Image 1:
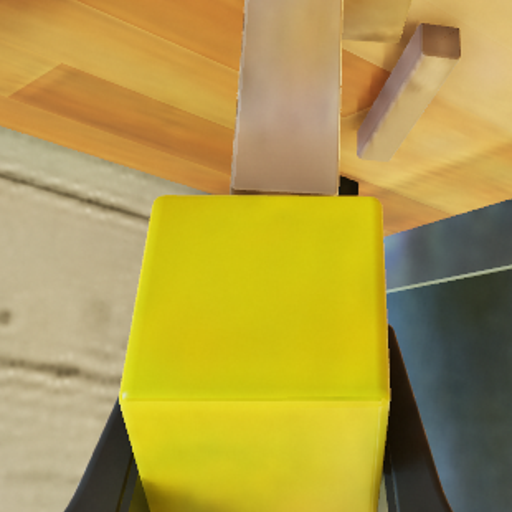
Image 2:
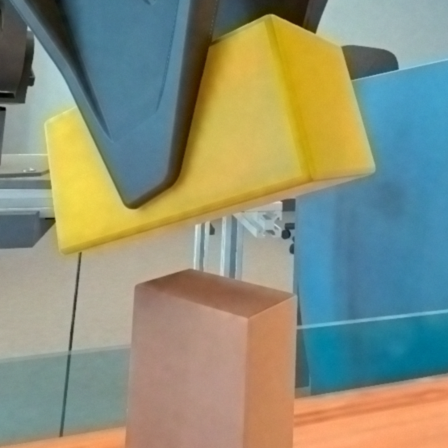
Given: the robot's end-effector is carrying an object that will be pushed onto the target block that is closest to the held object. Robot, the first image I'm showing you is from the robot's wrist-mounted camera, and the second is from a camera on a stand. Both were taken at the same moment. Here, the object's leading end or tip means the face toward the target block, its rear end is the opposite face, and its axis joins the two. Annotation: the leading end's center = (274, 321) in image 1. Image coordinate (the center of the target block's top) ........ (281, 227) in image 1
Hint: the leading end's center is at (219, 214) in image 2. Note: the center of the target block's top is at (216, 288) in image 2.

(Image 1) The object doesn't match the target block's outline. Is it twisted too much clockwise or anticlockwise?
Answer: anticlockwise
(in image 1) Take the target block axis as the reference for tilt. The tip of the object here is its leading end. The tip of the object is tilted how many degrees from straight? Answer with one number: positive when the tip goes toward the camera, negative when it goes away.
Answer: -19°
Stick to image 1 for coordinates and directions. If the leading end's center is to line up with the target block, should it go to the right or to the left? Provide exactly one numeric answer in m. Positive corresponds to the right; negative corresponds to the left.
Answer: 0.0003
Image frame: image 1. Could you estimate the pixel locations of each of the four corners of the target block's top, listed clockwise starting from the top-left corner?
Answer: (229, 190), (340, 195), (324, 258), (231, 254)
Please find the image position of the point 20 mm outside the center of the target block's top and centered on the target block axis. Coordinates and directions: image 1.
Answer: (274, 360)
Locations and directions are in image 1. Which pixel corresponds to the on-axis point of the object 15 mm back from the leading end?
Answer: (269, 417)
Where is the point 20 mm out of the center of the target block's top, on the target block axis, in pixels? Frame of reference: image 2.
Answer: (221, 185)
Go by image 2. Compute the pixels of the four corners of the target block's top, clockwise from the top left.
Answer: (134, 284), (191, 266), (301, 292), (251, 317)
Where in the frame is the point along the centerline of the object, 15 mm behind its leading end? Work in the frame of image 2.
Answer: (204, 142)
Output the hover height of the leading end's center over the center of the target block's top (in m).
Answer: 0.0143
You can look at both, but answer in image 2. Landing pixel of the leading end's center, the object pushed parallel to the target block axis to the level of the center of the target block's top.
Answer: (216, 288)
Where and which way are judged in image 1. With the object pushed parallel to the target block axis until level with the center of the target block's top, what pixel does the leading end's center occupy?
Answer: (279, 227)
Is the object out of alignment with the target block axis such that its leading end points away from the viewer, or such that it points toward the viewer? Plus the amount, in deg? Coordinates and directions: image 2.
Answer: 12° toward
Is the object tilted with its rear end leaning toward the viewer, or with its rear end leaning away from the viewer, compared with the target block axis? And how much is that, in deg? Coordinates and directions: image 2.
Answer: 12° away
